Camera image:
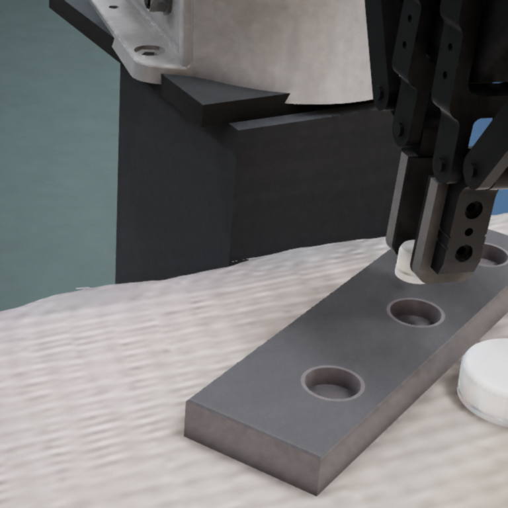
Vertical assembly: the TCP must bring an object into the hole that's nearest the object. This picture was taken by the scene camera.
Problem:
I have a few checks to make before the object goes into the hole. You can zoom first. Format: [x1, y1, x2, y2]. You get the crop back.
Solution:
[340, 240, 460, 360]
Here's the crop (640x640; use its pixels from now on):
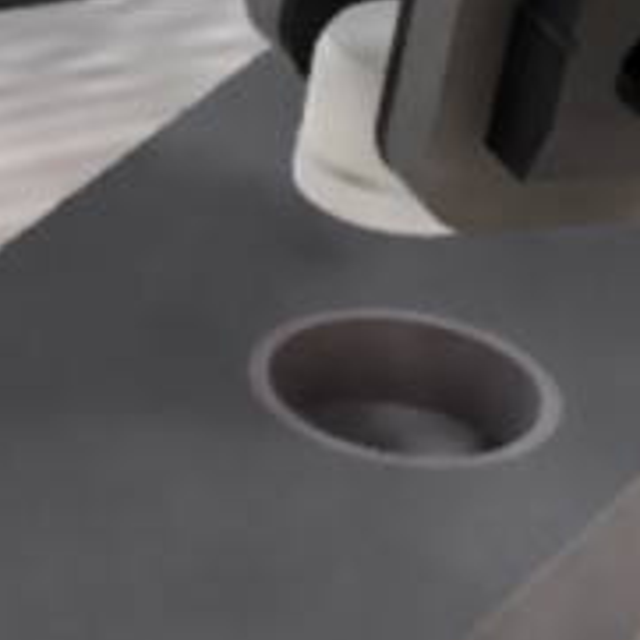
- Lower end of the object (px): (400, 182)
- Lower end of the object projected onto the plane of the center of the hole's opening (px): (370, 394)
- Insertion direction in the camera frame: [-0.07, 0.89, 0.46]
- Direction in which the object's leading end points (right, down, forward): [-0.06, 0.89, 0.46]

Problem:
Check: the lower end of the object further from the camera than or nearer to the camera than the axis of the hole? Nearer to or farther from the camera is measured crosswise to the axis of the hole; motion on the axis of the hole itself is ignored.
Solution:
Nearer

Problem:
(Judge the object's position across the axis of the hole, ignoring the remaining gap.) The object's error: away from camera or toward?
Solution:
Toward the camera.
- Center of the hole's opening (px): (404, 386)

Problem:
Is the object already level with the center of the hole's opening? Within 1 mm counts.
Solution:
No
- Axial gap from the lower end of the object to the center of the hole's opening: 15.9 mm
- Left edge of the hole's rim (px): (266, 366)

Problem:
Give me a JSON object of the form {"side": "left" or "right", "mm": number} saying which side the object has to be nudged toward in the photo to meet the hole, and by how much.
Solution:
{"side": "right", "mm": 2.2}
